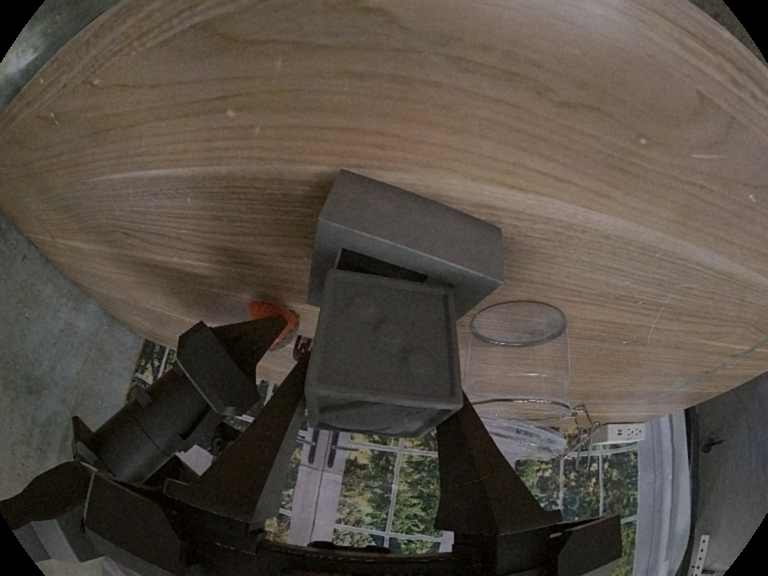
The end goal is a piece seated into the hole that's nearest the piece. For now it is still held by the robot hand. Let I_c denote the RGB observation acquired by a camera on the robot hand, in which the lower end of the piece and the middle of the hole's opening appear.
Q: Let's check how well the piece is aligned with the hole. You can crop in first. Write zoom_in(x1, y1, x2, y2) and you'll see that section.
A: zoom_in(230, 190, 500, 460)
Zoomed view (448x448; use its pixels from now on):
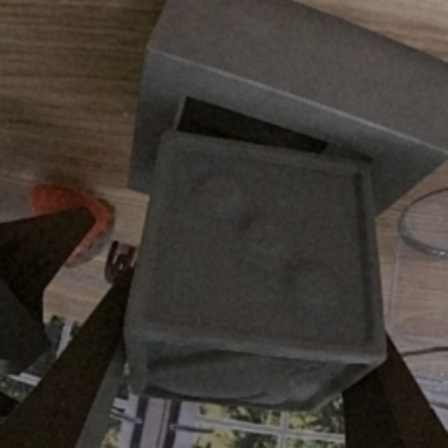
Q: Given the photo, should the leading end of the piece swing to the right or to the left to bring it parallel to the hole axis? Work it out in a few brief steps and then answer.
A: Leading end at (250, 204)
50 mm back along its center line: (240, 368)
If it were straight, that would be at (213, 370)
The difference has a component of 25.3 px to the right
At about 3.95 px/mm, that's 25.3 / 3.95 = 6.4 mm
Its tail end leans asin(6.4 / 50) = 7° that way, so its leading end points to the left
=> Right
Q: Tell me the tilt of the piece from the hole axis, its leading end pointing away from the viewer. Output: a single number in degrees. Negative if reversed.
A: 10
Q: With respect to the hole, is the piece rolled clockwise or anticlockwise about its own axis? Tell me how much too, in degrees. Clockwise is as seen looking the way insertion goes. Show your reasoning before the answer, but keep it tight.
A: Across its leading end, its midline runs from (158, 190) to (337, 216)
Matched to the hole, that would run from (159, 184) to (334, 221)
So it's rolled about 6° anticlockwise
=> Anticlockwise, 6°
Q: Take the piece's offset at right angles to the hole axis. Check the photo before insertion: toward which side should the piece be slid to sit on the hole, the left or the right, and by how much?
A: The left, 1.0 mm
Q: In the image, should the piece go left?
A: Yes
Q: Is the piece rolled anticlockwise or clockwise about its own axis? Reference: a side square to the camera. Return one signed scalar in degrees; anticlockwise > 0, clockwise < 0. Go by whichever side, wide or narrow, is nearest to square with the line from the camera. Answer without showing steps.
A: -8
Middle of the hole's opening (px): (253, 173)
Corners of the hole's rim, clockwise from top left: (181, 93), (375, 158), (304, 229), (158, 184)
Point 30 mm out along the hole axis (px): (233, 262)
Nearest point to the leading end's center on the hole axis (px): (245, 207)
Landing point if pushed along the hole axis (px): (257, 169)
